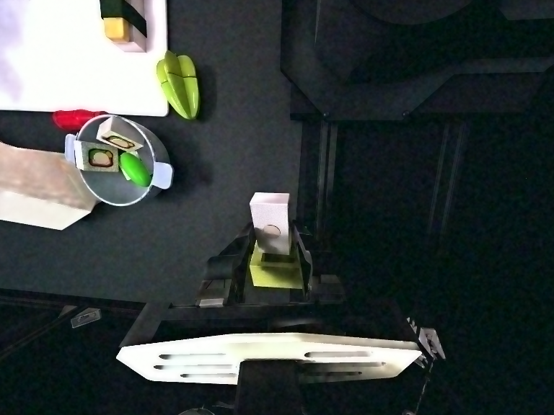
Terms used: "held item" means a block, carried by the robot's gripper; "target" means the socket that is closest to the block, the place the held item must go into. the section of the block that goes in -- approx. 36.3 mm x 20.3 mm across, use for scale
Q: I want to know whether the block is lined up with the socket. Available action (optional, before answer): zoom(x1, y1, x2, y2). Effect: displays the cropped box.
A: zoom(230, 190, 330, 290)
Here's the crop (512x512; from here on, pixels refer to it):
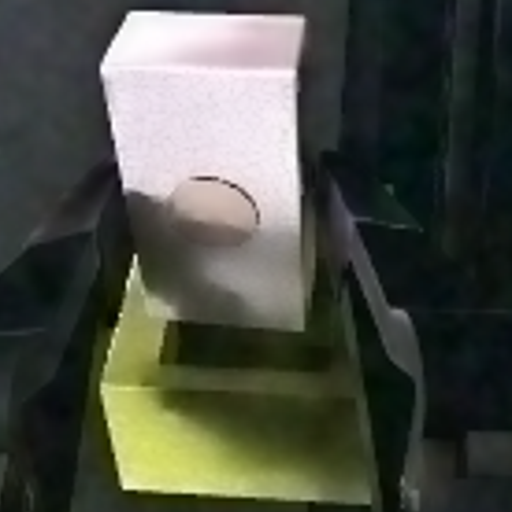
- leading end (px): [233, 292]
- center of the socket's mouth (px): [247, 329]
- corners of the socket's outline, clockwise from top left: [172, 290], [331, 296], [331, 373], [157, 365]
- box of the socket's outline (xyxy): [157, 290, 331, 373]
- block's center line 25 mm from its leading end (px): [225, 213]
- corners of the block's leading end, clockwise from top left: [168, 255], [315, 266], [306, 334], [146, 319]
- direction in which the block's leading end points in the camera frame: [0.07, 0.82, 0.57]
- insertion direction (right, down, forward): [0.05, 0.82, 0.56]
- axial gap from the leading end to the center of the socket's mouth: 1.4 mm
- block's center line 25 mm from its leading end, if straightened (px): [227, 213]
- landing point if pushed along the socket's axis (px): [233, 296]
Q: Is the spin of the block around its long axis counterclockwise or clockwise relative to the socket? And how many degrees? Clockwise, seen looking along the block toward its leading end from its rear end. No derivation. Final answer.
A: 4 degrees clockwise
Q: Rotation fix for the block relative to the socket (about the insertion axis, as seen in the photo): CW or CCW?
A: CCW
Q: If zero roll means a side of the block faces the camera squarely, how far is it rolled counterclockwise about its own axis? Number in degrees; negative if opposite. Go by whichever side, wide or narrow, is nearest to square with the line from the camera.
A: -15
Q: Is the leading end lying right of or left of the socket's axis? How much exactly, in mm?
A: 2.6 mm left
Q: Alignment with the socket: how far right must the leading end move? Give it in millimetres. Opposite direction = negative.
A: 2.6
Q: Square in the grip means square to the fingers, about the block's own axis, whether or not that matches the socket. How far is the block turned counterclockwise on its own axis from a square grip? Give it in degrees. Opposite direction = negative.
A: -10
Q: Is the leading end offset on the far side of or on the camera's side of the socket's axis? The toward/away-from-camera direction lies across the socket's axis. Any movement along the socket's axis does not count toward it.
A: far side
